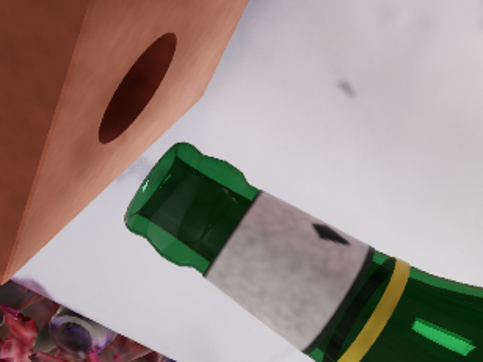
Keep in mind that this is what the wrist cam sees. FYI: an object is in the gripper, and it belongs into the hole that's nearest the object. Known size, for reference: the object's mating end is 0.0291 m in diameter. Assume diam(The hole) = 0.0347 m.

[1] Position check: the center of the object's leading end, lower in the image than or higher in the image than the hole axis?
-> Lower
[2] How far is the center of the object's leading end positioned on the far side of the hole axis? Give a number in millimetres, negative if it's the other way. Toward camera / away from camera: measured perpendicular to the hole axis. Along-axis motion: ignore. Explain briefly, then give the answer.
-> Leading end at (152,182), hole at (138,88)
Gap along the axis ≈ 17.8 mm
Pushed straight in, it lands at (88,141)
Its miss has a component of 11.8 px toward the camera
Scale that way ≈ 1.05 px/mm
Offset = 11.8 / 1.05 = 11.2 mm
=> -11.2
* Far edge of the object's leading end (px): (160,184)
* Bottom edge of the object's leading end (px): (123,225)
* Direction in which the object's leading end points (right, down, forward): [-0.82, -0.54, -0.18]
